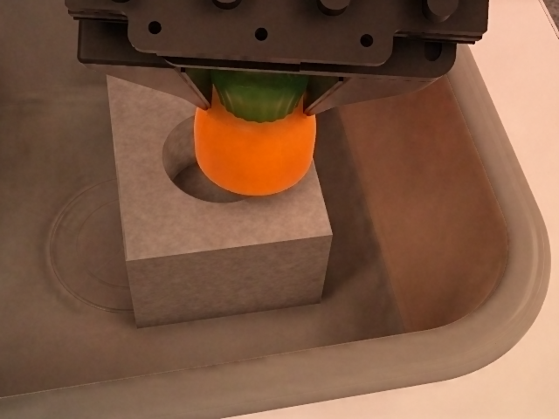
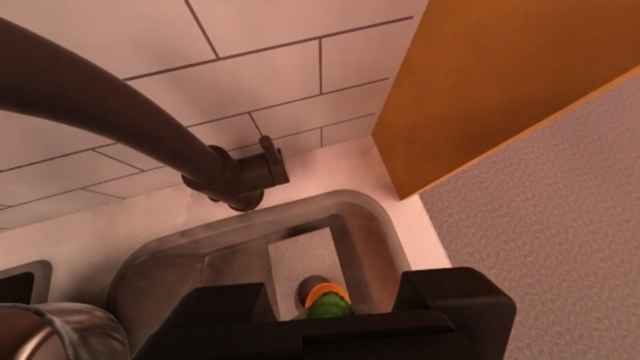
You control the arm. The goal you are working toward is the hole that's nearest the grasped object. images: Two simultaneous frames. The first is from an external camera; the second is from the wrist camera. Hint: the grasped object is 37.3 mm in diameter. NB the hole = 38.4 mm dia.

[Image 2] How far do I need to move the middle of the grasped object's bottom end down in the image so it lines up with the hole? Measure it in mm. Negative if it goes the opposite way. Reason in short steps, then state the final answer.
Leading end at [328, 306], hole at [315, 298]
Gap along the axis ≈ 8.4 mm
Pushed straight in, it lands at [327, 304]
Its miss has a component of 5.4 px down in the image
Scale that way ≈ 1.29 px/mm
Offset = 5.4 / 1.29 = 4.2 mm
Answer: -4.2

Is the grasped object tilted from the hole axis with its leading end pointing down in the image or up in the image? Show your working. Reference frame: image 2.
Leading end at [328, 306]
30 mm back along its center line: [328, 315]
If it were straight, that would be at [329, 320]
The difference has a component of 4.7 px up in the image
At about 1.69 px/mm, that's 4.7 / 1.69 = 2.8 mm
Its rear end leans asin(2.8 / 30) = 5° that way, so its leading end points down in the image
Answer: Down
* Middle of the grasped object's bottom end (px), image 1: [254, 152]
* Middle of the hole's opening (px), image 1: [221, 155]
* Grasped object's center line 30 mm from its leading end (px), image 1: [257, 80]
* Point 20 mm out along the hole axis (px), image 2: [314, 305]
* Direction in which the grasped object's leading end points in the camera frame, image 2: [0.02, 0.41, 0.91]
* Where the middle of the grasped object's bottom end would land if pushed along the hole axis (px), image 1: [253, 168]
